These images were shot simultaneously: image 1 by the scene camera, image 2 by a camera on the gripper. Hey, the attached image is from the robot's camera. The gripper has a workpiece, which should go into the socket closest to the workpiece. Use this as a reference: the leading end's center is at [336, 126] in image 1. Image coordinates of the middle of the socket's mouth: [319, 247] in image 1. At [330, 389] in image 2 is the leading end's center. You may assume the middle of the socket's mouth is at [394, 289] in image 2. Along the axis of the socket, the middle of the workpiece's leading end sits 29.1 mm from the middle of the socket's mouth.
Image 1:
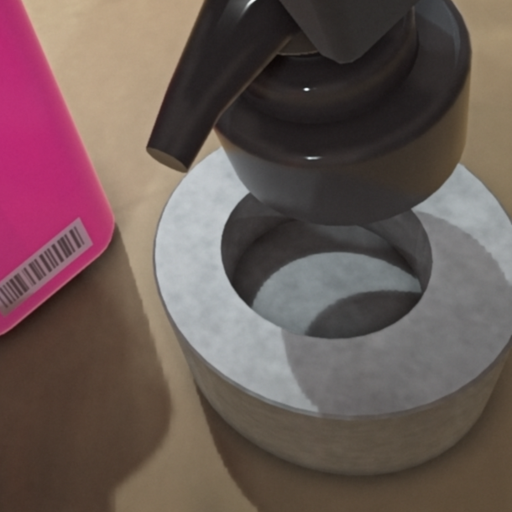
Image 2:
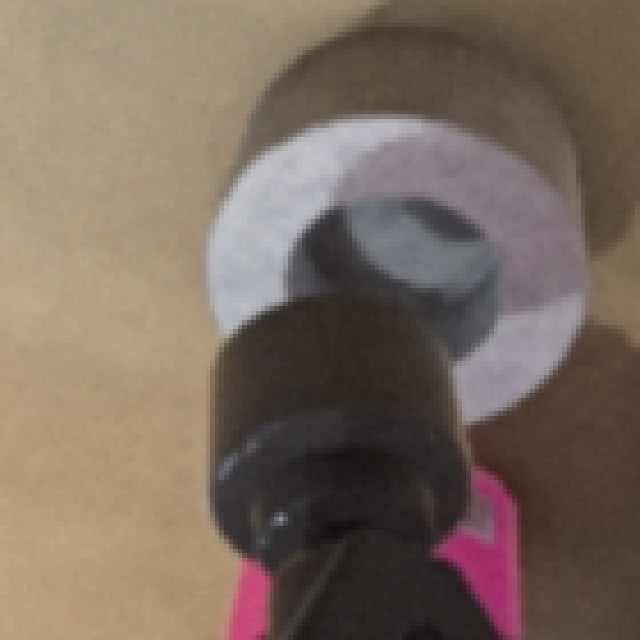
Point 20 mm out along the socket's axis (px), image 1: [317, 191]
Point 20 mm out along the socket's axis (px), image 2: [385, 365]
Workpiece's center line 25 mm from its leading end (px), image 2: [343, 521]
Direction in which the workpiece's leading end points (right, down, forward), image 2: [-0.11, -0.59, 0.80]
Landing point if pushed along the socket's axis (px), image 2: [350, 276]
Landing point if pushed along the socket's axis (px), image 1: [337, 217]
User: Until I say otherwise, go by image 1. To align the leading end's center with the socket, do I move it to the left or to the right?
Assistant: Left
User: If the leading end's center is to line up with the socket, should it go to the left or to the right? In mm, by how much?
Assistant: Left, 3 mm
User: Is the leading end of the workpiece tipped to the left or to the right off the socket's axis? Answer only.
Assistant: Right
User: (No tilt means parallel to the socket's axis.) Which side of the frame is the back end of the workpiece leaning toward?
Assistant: Left
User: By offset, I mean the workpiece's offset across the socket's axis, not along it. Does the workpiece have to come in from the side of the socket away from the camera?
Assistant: Yes
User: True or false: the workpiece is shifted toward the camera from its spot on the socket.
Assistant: False
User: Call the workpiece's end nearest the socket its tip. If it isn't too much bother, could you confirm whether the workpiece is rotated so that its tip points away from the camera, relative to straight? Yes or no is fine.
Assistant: Yes
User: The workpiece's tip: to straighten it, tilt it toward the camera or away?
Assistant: Toward, by 9°.
